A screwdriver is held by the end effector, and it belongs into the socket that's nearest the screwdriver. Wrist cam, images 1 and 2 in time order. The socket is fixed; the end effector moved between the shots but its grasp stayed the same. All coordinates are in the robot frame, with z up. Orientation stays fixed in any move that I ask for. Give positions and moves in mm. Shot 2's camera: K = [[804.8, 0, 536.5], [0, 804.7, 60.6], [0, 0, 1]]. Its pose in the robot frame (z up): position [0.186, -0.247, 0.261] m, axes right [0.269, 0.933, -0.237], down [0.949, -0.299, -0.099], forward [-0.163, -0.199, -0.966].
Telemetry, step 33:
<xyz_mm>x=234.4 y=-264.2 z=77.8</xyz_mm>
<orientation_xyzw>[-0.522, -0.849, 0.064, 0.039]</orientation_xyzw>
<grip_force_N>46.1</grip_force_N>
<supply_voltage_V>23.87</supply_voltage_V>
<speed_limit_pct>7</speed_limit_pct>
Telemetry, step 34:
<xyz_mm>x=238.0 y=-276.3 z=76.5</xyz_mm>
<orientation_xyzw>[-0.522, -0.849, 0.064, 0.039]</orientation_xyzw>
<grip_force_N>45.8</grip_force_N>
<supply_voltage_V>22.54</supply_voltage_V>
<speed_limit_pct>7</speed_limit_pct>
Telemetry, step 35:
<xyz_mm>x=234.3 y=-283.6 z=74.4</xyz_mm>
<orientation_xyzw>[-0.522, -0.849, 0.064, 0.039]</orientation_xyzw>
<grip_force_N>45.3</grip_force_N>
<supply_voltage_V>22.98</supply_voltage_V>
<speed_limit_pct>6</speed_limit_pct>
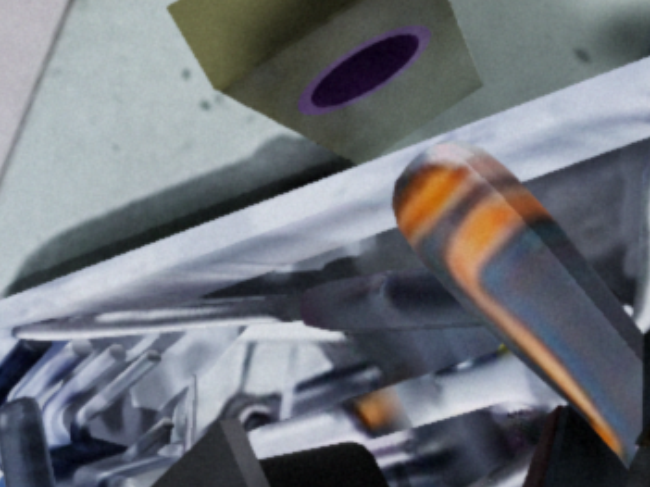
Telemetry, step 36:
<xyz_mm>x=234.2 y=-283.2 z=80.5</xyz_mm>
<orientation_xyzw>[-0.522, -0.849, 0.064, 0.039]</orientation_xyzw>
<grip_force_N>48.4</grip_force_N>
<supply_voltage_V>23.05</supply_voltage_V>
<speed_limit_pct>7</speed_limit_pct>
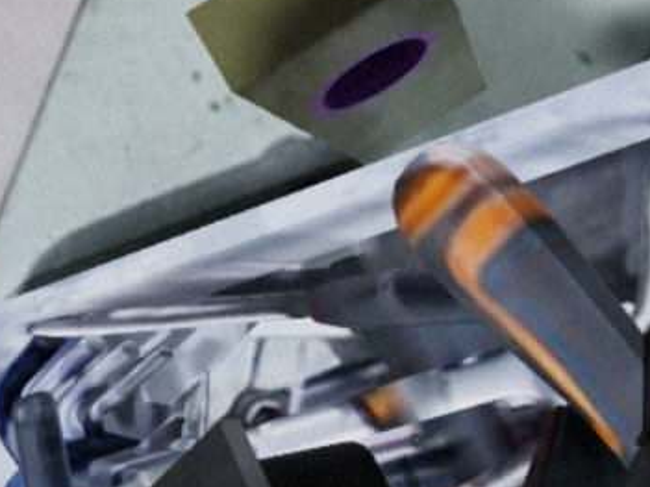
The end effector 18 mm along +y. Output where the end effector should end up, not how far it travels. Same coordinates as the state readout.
x=234.2 y=-265.2 z=80.5
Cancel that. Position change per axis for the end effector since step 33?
x=-0.2 y=-19.0 z=2.7
